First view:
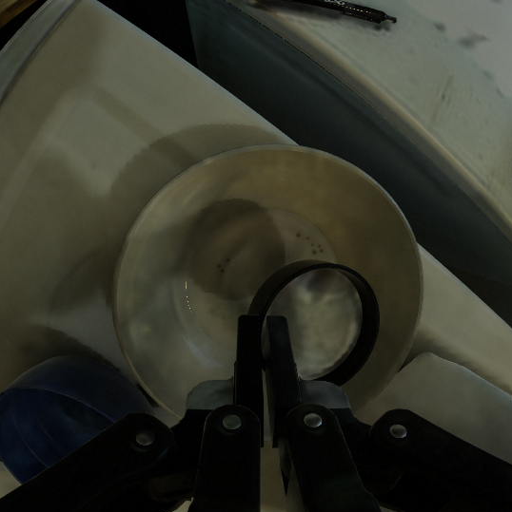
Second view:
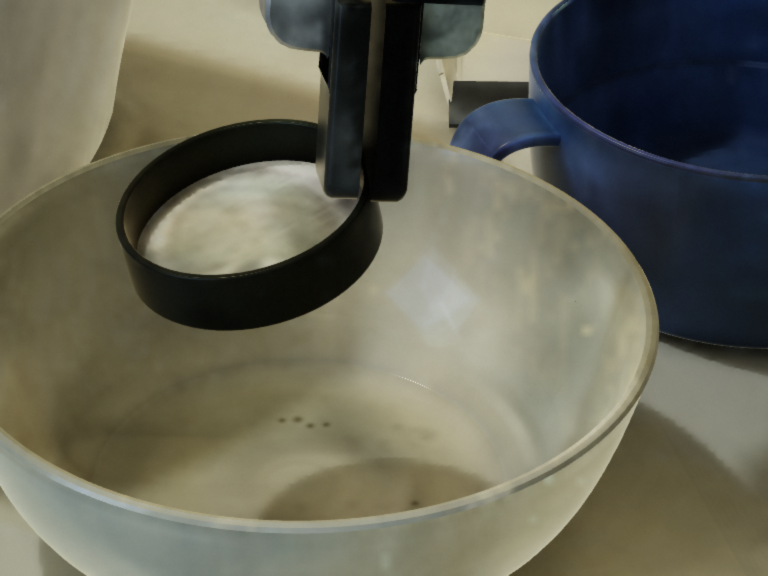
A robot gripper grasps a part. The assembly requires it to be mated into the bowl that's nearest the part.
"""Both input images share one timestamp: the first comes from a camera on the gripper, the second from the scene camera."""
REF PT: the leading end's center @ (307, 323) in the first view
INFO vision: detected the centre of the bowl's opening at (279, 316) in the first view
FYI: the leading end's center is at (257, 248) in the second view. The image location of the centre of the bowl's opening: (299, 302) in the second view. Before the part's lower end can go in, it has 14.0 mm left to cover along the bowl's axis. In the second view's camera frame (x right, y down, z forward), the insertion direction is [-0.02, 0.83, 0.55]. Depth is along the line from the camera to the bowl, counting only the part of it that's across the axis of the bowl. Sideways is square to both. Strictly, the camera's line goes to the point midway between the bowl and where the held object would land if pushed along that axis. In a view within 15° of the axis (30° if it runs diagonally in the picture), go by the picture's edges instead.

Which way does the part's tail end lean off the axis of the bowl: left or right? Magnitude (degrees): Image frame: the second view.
12° left
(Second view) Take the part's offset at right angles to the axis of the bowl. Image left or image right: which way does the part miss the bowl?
Image left
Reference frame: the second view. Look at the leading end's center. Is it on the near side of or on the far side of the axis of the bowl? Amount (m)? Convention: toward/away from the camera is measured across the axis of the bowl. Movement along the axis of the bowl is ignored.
0.0025 m to the near side
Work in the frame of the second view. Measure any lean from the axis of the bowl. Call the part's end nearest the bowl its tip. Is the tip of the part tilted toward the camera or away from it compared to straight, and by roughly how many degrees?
Away from the camera, 5°
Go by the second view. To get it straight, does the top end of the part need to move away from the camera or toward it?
Away
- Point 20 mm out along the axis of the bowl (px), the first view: (288, 334)
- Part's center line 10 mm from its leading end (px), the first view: (320, 330)
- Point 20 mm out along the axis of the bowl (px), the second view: (300, 215)
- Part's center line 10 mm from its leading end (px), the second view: (246, 207)
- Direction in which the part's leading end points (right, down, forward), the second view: [0.18, 0.77, 0.62]
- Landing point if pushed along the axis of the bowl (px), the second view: (257, 309)
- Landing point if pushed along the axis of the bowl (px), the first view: (299, 311)
